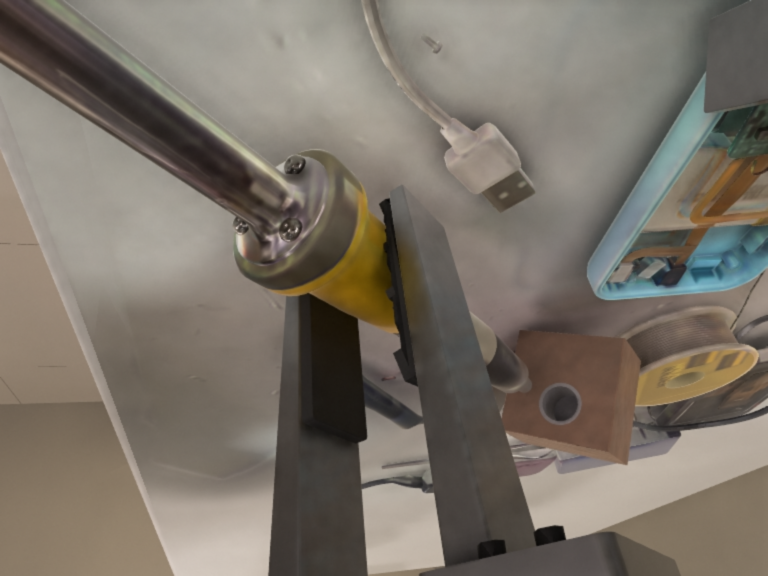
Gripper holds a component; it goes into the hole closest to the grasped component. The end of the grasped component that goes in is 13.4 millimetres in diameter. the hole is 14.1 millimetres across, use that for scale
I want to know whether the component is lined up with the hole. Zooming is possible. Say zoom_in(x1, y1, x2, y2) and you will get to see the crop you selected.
zoom_in(490, 330, 630, 470)
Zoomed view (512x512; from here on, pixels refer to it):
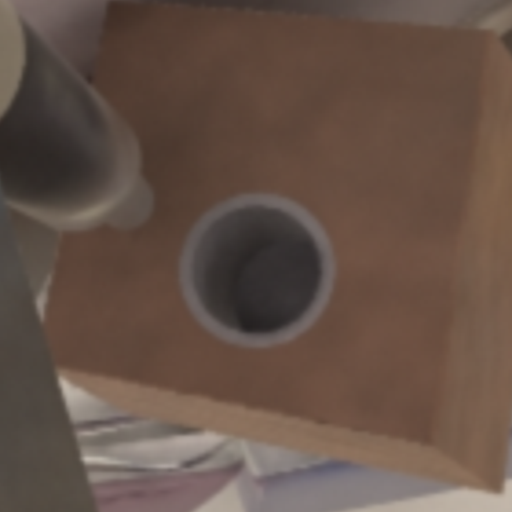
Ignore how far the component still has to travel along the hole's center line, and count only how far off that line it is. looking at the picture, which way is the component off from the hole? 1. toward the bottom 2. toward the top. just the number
2
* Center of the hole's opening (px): [255, 269]
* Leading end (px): [126, 201]
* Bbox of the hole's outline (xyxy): [191, 205, 321, 333]
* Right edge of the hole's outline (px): [320, 257]
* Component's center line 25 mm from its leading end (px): [27, 130]
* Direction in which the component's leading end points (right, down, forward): [0.57, 0.40, 0.72]
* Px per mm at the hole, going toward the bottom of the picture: 9.1
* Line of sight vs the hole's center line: 22 degrees
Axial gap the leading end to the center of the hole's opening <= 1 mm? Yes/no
No
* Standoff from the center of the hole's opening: 17.7 mm
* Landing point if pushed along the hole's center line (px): [184, 244]
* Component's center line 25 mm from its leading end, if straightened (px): [30, 130]
